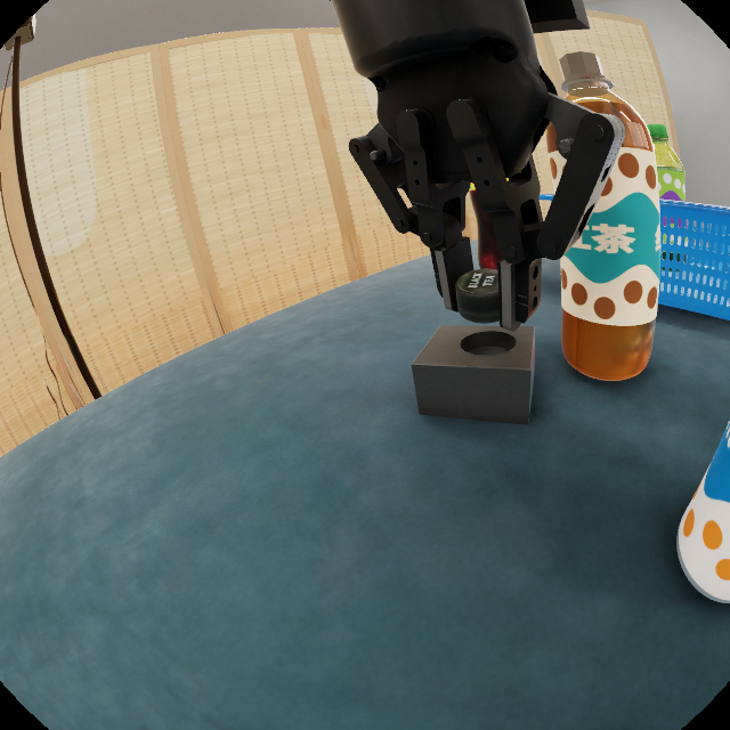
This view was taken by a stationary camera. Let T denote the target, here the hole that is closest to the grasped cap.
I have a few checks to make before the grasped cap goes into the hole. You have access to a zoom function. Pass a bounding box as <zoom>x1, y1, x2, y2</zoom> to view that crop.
<zoom>440, 280, 580, 420</zoom>
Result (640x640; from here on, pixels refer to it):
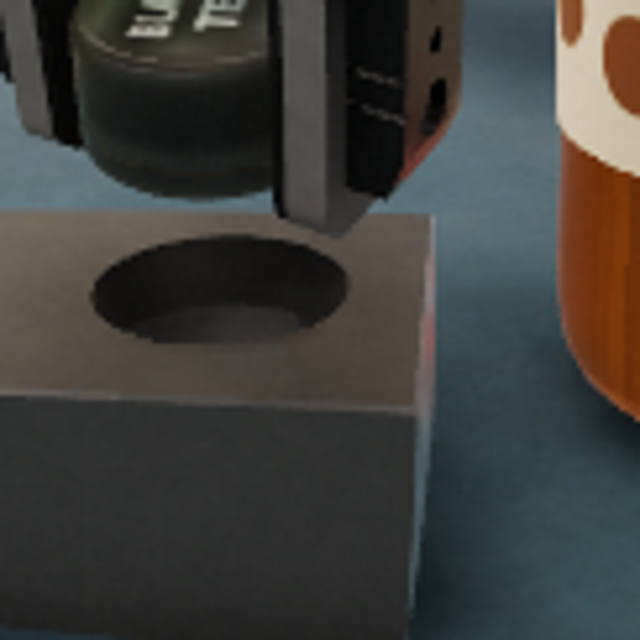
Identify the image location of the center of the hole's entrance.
(219, 286)
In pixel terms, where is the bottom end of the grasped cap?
(209, 127)
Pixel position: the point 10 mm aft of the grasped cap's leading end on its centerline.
(202, 53)
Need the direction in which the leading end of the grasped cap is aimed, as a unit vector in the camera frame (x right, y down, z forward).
[0.28, 0.74, 0.61]
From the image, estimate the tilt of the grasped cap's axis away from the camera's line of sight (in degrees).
57
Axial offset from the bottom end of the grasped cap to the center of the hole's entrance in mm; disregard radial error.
19.5 mm
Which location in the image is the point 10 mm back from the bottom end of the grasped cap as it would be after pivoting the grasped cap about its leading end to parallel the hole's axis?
(202, 44)
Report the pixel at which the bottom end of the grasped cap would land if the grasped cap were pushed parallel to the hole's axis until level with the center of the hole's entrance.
(221, 280)
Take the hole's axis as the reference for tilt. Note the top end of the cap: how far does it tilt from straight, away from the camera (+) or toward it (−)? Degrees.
-14°
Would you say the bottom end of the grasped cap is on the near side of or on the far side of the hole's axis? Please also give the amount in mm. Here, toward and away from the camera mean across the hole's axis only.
1.8 mm to the far side
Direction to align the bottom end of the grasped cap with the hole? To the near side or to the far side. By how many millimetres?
1.8 mm to the near side
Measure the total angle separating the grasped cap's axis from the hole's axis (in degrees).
14
